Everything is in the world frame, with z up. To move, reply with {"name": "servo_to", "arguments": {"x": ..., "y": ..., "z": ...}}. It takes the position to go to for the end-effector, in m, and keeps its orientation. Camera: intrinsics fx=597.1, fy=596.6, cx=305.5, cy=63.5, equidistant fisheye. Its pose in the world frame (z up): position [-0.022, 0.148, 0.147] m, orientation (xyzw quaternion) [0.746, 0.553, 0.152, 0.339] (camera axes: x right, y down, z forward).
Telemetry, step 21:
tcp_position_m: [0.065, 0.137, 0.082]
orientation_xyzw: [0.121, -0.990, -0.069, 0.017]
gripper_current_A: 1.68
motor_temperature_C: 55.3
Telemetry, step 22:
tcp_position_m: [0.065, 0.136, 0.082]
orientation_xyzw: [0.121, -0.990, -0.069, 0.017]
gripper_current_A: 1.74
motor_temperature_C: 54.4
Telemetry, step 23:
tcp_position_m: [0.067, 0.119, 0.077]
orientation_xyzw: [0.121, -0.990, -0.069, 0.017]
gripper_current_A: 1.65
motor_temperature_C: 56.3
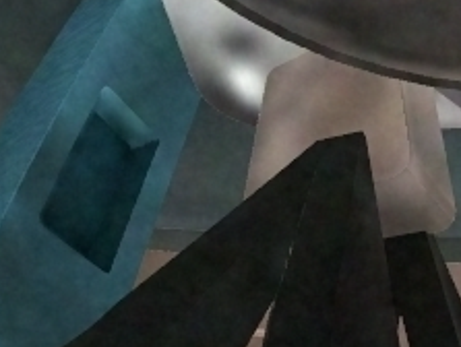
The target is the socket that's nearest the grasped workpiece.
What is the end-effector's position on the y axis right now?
0.119 m
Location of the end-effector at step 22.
[0.065, 0.136, 0.082]
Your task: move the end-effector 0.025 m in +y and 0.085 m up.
{"name": "servo_to", "arguments": {"x": 0.067, "y": 0.144, "z": 0.162}}
